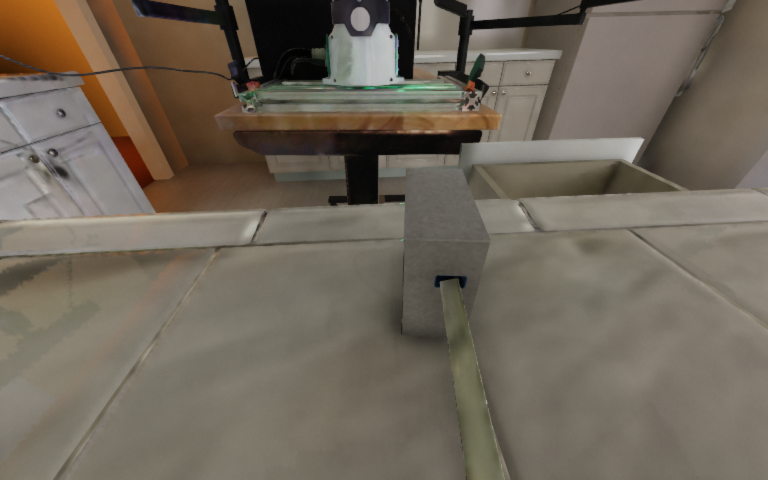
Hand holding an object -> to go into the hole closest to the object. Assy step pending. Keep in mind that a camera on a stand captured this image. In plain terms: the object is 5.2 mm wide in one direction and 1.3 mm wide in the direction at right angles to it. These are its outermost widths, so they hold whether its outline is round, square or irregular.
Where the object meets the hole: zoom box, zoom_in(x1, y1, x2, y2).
zoom_in(330, 220, 510, 400)
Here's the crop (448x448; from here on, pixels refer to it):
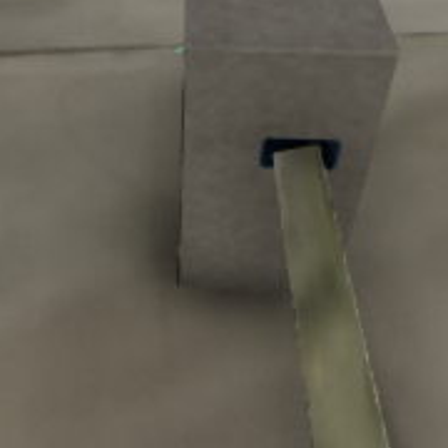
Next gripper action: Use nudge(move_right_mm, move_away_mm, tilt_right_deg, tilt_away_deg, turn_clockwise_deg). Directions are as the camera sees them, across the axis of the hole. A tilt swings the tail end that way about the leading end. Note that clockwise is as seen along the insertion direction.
nudge(0.3, 3.7, -1, 6, 18)
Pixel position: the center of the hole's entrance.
(299, 154)
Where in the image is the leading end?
(296, 153)
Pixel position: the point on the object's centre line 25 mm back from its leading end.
(333, 353)
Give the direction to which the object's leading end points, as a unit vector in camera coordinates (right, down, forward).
[0.09, -0.51, 0.85]
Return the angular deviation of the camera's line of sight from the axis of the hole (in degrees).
46 degrees
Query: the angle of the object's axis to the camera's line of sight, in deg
40 degrees
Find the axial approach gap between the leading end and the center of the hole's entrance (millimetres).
3.3 mm
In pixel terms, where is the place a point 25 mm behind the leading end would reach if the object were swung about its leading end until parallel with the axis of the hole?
(332, 370)
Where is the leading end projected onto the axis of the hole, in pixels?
(303, 175)
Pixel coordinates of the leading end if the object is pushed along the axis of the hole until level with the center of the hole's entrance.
(293, 132)
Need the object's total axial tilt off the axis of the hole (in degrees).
6 degrees
